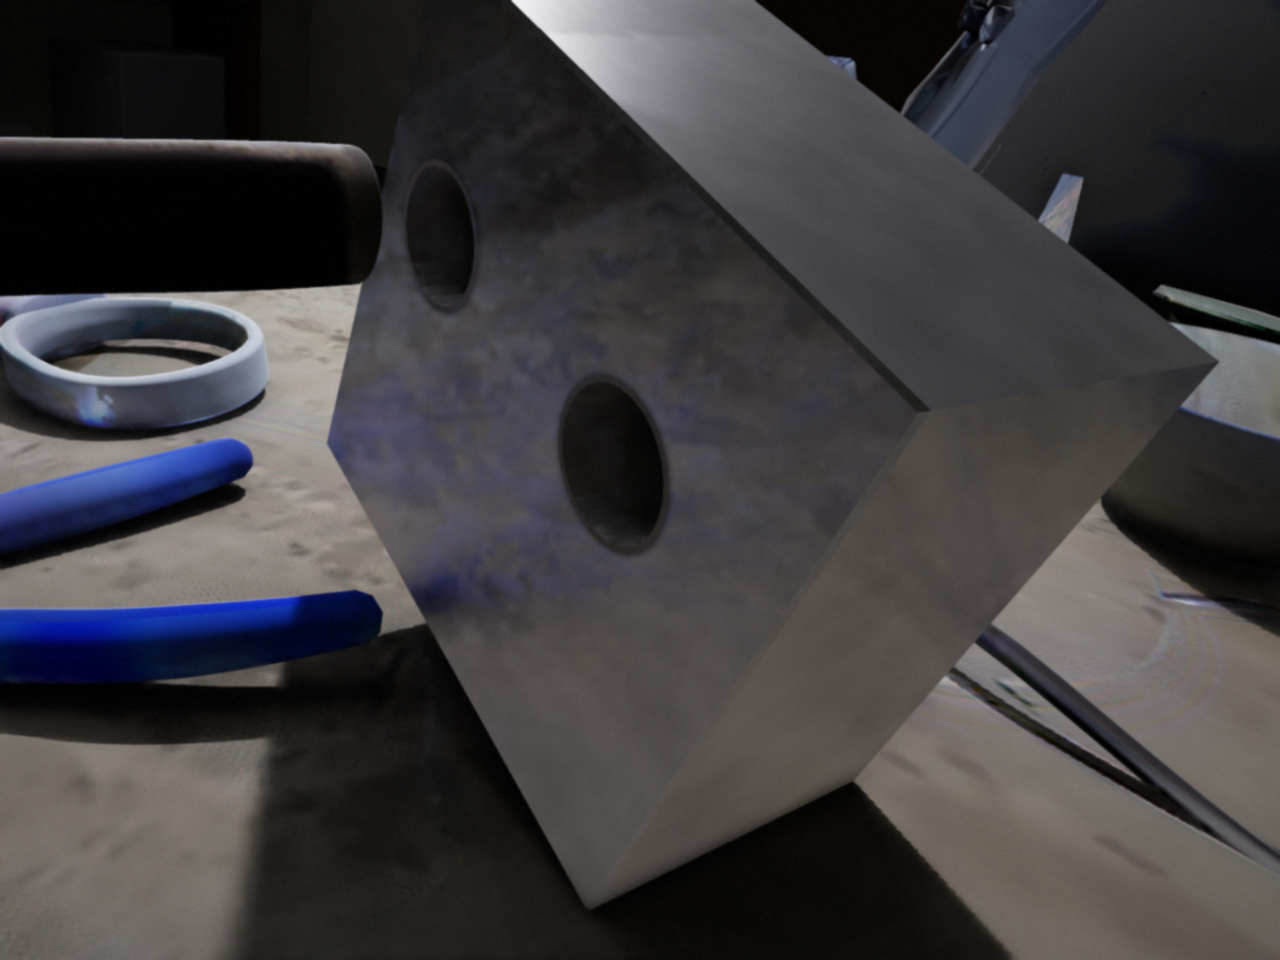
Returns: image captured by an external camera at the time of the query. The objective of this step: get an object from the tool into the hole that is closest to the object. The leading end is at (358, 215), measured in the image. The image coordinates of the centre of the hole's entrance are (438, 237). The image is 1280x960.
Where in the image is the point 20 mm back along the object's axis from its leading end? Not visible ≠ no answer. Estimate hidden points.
(201, 216)
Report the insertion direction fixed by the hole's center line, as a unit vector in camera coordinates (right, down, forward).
[0.78, -0.14, 0.61]
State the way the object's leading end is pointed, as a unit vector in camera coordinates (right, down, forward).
[0.79, -0.15, 0.60]
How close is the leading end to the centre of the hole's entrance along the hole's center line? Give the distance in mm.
10.0 mm
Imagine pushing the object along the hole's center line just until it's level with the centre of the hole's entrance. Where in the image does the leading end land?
(426, 216)
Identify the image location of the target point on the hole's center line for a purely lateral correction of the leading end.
(369, 238)
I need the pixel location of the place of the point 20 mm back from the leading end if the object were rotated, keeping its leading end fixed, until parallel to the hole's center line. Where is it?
(202, 214)
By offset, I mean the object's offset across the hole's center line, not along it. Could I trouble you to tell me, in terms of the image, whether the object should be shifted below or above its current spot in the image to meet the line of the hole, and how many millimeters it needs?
Below, 2.8 mm
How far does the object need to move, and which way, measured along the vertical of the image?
2.8 mm toward the bottom
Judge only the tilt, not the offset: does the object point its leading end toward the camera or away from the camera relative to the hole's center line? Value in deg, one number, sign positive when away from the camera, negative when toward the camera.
-1.0
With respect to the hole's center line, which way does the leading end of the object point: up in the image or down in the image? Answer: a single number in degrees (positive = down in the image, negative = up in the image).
-0.7
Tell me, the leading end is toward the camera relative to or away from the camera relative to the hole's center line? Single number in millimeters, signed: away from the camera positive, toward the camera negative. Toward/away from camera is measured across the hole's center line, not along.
3.2
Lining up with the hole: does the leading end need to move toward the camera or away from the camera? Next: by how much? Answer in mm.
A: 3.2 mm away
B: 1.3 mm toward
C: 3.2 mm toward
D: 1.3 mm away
C
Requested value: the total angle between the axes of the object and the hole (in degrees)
1.2
